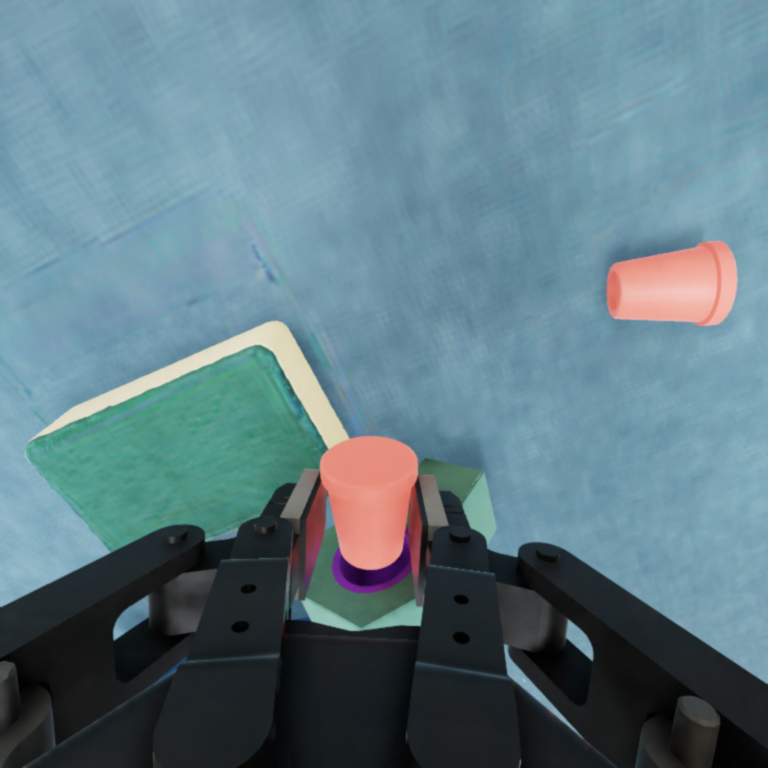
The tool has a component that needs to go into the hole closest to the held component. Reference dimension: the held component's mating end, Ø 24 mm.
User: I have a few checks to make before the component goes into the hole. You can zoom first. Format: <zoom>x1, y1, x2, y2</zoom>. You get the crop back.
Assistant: <zoom>260, 390, 550, 680</zoom>
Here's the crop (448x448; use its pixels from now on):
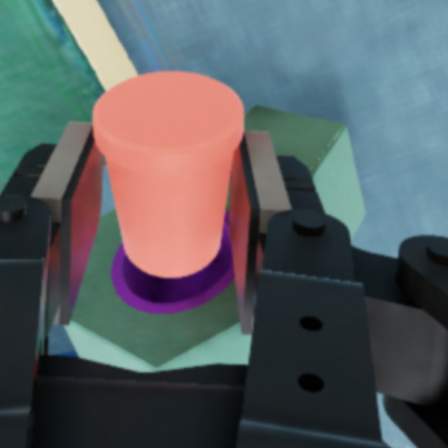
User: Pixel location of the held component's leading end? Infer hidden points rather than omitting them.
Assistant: (172, 243)
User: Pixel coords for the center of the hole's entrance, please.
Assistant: (178, 254)
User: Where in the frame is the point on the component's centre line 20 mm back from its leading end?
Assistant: (170, 165)
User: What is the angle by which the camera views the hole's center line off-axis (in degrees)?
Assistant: 47
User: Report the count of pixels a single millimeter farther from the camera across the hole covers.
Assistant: 3.1
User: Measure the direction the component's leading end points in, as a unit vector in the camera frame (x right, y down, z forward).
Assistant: [0.01, 0.92, 0.40]
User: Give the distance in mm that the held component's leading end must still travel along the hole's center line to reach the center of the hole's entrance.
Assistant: 14 mm
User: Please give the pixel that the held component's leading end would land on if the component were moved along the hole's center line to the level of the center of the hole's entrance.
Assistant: (190, 291)
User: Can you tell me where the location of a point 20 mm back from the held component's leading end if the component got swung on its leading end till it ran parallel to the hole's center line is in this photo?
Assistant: (145, 170)
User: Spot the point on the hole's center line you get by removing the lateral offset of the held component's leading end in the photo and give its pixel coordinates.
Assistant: (161, 208)
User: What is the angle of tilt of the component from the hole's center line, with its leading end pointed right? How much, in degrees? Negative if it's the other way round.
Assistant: -14
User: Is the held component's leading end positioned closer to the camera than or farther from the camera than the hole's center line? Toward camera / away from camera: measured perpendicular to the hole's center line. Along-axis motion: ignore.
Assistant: Closer
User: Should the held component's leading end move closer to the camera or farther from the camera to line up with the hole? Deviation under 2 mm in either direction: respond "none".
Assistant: Farther
